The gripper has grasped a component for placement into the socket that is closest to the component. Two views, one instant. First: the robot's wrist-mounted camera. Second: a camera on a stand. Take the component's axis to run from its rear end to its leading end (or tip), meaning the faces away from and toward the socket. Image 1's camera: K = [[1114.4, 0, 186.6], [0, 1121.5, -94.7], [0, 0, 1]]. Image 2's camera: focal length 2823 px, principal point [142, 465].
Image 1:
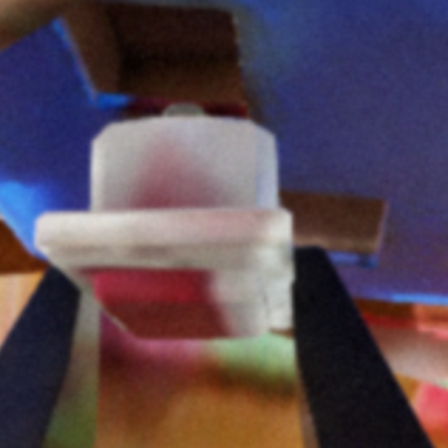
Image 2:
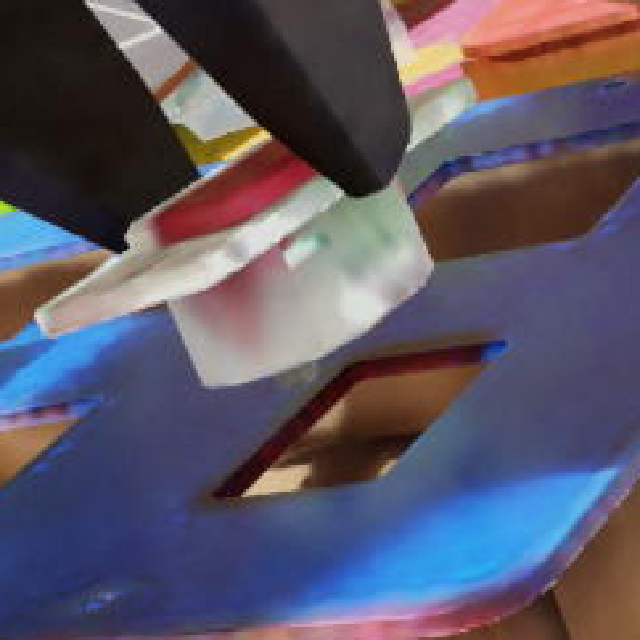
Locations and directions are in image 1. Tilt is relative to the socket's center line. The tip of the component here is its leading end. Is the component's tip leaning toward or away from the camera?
It's leaning toward the camera.

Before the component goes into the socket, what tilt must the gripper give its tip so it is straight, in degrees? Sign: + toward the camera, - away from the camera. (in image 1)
-2°

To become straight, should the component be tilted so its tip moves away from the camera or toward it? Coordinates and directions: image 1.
It should be tilted so its tip moves away from the camera.

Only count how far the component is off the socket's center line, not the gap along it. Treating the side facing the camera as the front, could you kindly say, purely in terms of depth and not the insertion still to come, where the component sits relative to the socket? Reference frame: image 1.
Behind it

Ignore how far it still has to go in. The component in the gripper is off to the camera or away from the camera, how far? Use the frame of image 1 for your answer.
Away from the camera, 3.9 mm.

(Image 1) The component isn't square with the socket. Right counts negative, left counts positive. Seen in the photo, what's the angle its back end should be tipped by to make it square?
7°

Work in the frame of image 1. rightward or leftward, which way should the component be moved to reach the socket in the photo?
leftward

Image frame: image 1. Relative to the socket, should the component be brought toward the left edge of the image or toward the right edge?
It should be brought toward the left edge.

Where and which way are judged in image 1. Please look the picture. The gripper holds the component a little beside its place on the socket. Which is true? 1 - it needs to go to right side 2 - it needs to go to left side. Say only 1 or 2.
2
